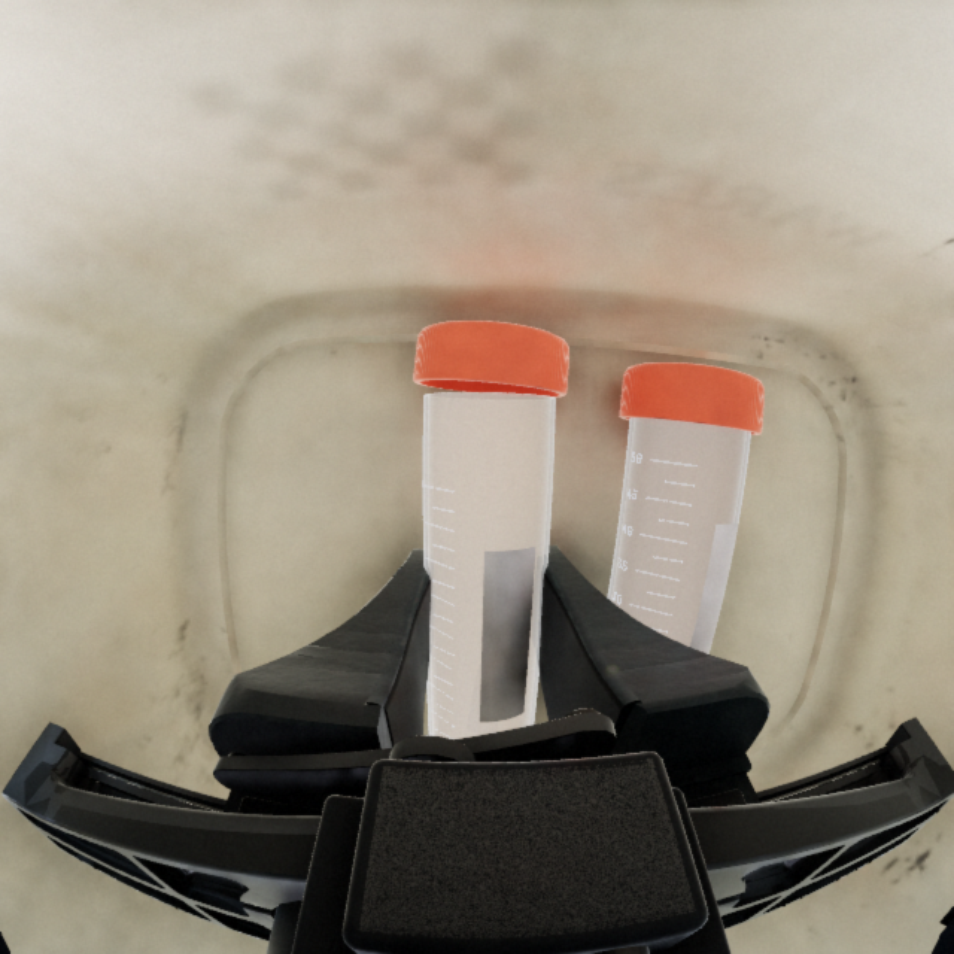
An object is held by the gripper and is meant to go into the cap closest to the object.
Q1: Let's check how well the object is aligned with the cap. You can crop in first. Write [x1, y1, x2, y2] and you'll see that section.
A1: [200, 330, 730, 860]
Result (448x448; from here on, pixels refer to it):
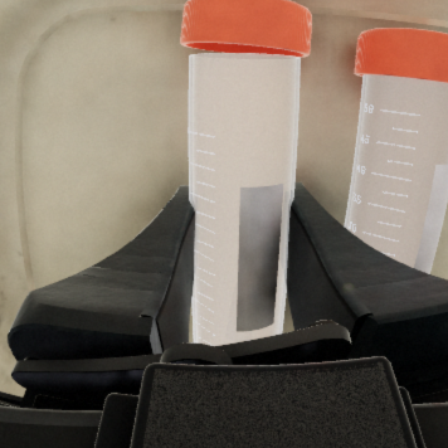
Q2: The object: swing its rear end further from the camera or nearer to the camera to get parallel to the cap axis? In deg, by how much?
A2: Nearer, 1°
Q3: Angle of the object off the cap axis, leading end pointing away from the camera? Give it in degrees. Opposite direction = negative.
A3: -1
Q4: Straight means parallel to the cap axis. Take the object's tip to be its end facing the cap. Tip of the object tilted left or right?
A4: Left
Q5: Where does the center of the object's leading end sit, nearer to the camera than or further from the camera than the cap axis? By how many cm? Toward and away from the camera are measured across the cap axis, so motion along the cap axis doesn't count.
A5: Hard to tell from this view: probably between 1.4 cm nearer and 0.4 cm further. I'd look again from closer, or from another side.
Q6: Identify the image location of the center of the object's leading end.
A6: (244, 56)
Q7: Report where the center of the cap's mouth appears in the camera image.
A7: (244, 50)
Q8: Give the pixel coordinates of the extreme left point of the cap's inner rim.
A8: (185, 45)
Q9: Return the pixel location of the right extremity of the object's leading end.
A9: (299, 58)
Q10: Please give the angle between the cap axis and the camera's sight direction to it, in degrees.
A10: 85°
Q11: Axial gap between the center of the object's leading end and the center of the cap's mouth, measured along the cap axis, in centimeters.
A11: 0.2 cm
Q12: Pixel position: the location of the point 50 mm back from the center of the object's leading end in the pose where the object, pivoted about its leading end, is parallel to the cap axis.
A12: (228, 233)
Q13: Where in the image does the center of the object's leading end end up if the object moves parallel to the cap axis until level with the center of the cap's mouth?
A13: (245, 50)
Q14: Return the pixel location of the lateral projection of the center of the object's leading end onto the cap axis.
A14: (244, 56)
